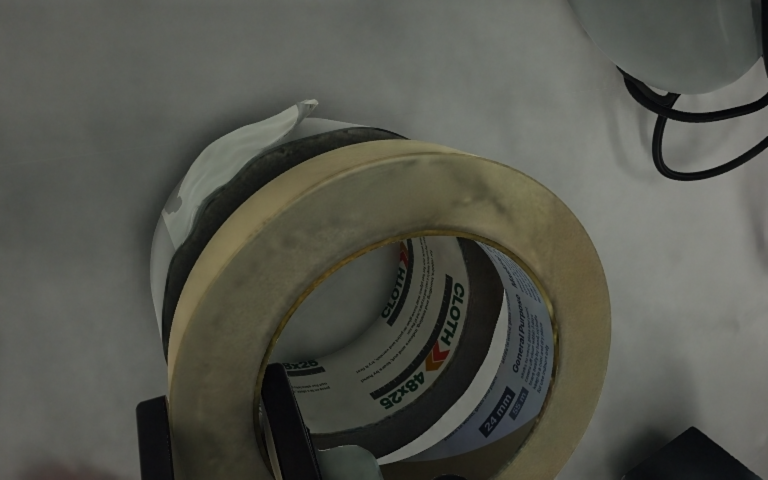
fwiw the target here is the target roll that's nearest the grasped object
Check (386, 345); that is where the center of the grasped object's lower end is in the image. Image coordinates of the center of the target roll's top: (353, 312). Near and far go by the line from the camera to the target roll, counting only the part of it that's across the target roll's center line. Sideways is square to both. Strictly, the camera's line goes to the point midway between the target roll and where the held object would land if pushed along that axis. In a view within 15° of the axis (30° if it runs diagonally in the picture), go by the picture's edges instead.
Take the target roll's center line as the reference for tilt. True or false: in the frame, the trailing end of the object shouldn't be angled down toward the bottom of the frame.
True

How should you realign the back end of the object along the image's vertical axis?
Tilt it up

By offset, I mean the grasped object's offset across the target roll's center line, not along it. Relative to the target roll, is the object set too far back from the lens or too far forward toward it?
Too far back from the lens, 12.0 mm.

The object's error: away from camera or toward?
Away from the camera.

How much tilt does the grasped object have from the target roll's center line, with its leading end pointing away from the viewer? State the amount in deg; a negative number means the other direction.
+1

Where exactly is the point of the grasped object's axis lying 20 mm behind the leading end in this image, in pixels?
(413, 379)

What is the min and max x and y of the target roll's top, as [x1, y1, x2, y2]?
[160, 127, 505, 473]

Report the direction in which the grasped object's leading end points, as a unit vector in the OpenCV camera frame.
[-0.35, -0.27, 0.90]

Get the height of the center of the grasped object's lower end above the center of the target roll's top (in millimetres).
5.5 mm

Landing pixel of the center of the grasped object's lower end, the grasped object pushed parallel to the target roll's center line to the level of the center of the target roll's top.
(378, 338)

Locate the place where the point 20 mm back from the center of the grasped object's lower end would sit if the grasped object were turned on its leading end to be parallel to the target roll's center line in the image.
(418, 376)

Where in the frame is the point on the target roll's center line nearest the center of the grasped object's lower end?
(360, 318)
